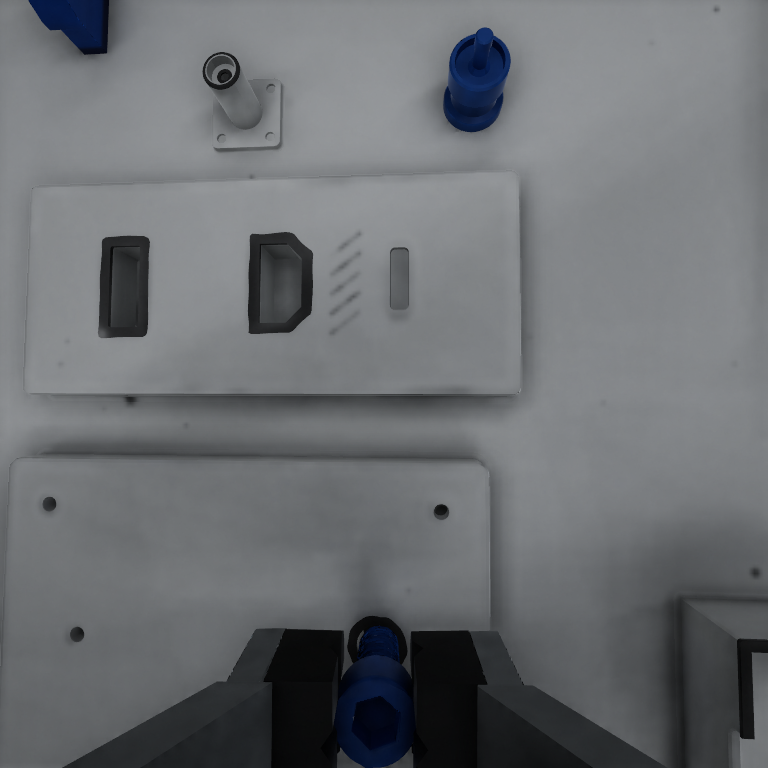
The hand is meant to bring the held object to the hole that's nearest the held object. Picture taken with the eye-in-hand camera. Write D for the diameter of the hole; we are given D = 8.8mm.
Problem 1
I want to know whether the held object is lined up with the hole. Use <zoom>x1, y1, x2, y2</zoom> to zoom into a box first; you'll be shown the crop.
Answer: <zoom>250, 528, 490, 768</zoom>
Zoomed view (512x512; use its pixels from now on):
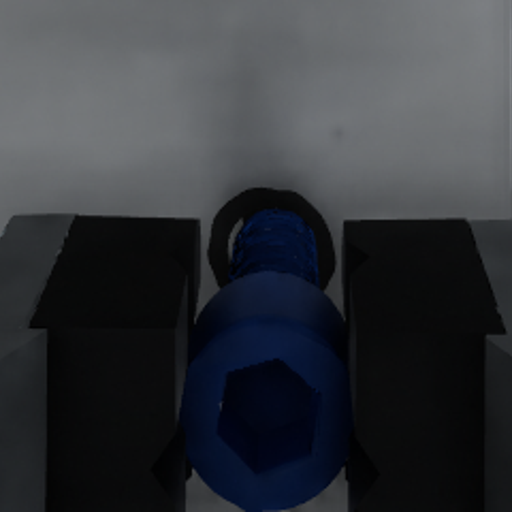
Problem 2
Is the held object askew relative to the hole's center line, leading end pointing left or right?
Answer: left
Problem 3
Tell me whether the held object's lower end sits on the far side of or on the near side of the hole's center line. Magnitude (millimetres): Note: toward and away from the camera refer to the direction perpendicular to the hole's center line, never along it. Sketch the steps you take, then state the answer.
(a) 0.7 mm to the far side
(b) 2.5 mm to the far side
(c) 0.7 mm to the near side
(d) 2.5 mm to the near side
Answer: Leading end at (275, 250), hole at (270, 251)
Gap along the axis ≈ 4.4 mm
Pushed straight in, it lands at (278, 228)
Its miss has a component of 24.6 px to the near side
Scale that way ≈ 10.03 px/mm
Offset = 24.6 / 10.03 = 2.5 mm
Answer: d
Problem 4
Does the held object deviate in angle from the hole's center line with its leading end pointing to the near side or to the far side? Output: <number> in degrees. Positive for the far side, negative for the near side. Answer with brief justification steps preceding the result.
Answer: Leading end at (275, 250)
20 mm back along its center line: (269, 355)
If it were straight, that would be at (253, 379)
The difference has a component of 25.8 px to the near side
At about 13.22 px/mm, that's 25.8 / 13.22 = 2.0 mm
Its rear end leans asin(2.0 / 20) = 6° that way, so its leading end points to the far side
Answer: 6
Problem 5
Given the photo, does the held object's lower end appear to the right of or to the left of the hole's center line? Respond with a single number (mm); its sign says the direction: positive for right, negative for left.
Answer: 0.4
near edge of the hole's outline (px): (278, 207)
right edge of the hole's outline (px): (313, 260)
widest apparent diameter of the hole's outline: 90 px
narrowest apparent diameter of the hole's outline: 84 px
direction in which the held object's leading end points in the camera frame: [0.01, 0.14, 0.99]
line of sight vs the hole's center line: 27°
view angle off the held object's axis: 21°
